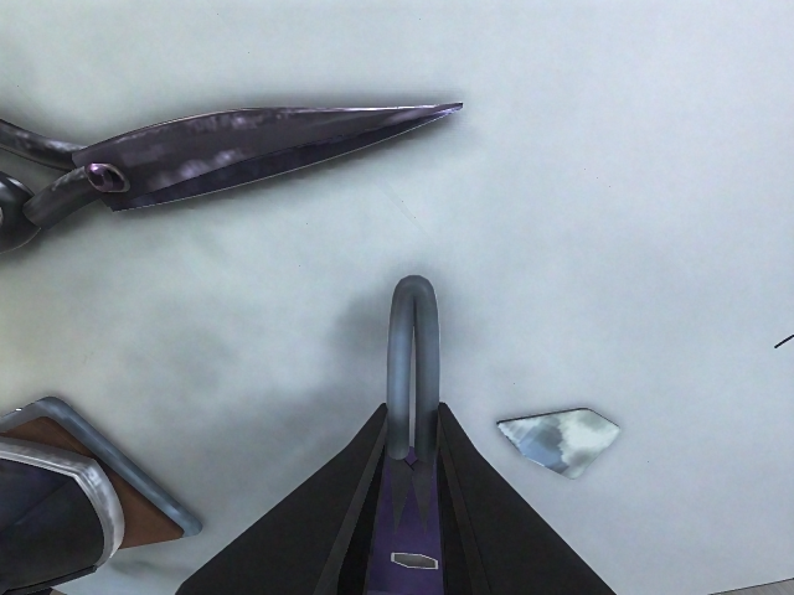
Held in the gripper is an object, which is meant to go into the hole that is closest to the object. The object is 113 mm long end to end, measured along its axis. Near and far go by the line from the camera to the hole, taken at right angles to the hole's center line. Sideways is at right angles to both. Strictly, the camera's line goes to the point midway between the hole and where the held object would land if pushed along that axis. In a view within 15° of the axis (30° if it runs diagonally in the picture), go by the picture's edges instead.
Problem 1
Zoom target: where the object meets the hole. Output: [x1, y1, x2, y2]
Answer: [360, 400, 540, 580]
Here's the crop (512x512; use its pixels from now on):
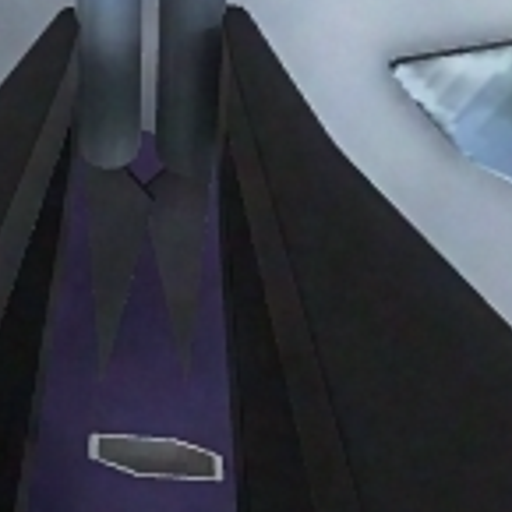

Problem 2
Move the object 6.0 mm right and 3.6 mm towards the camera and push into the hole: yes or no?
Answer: No. Tilt the object's rear end 19° right and 3° towards the camera, pivoting on its leading end. Then make that move, and guide it straight in.

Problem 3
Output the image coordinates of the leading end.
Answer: [144, 384]

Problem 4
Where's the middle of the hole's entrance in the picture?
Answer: [156, 457]

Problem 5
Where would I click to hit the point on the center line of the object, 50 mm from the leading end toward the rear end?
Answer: [148, 95]

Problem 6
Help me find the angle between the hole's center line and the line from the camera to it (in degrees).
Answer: 27°

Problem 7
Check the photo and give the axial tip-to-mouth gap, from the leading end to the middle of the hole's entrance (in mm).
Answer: 4.7 mm

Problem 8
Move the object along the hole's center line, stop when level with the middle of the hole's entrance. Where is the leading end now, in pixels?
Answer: [136, 400]
